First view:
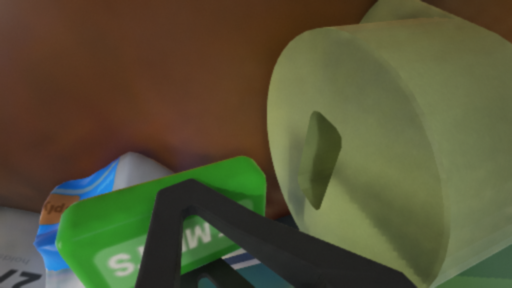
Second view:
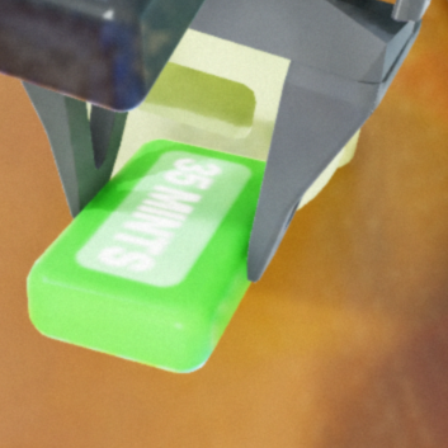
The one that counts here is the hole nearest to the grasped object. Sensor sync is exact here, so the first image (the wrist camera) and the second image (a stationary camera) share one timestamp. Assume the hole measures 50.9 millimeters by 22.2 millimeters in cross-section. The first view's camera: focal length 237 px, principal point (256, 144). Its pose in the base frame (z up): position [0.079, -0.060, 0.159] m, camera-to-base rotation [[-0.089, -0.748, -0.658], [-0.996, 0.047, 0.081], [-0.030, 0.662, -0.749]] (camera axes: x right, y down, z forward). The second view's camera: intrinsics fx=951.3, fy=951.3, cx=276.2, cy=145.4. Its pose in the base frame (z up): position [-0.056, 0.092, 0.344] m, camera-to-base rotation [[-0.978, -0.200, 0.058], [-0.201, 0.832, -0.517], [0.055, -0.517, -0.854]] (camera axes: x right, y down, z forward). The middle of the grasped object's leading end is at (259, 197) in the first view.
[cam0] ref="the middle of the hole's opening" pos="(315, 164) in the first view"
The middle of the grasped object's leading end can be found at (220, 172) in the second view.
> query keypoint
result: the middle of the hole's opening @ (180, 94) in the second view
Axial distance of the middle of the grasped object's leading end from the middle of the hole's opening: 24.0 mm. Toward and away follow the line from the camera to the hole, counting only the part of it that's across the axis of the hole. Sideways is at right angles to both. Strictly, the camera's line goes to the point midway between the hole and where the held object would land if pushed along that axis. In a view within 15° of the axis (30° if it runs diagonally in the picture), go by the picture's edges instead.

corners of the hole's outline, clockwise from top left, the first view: (312, 105), (345, 136), (317, 214), (296, 182)
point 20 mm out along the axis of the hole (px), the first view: (276, 176)
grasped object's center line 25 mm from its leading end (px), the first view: (213, 213)
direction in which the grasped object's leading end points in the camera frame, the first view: [0.90, -0.24, 0.38]
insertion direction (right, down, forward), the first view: [0.93, -0.23, 0.29]
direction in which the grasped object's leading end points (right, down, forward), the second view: [0.30, -0.46, 0.84]
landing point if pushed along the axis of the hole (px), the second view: (243, 132)
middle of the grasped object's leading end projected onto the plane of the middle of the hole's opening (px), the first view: (300, 184)
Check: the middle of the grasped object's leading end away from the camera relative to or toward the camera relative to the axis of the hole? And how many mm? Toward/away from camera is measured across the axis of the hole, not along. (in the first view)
23.0 mm away
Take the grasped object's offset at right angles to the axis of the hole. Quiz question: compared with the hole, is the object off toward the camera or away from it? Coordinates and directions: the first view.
Away from it
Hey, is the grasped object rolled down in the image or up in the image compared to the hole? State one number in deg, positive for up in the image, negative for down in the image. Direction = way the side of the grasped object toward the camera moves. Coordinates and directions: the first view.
7.3
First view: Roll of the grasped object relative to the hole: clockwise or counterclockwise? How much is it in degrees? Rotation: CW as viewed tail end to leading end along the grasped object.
7.3 deg counterclockwise
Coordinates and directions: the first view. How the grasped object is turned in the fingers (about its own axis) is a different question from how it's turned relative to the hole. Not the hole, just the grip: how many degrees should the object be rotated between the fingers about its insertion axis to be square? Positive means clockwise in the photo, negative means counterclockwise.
6.6°
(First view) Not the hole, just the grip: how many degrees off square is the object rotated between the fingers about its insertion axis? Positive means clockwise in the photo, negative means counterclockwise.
-6.6°
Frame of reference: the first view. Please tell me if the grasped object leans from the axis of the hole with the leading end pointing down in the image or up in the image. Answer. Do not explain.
up
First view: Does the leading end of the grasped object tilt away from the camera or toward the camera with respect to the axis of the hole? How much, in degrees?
4.9 deg away
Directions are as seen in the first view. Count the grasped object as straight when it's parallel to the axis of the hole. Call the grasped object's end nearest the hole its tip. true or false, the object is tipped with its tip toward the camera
false
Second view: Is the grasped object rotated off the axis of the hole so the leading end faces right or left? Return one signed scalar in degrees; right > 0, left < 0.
4.1
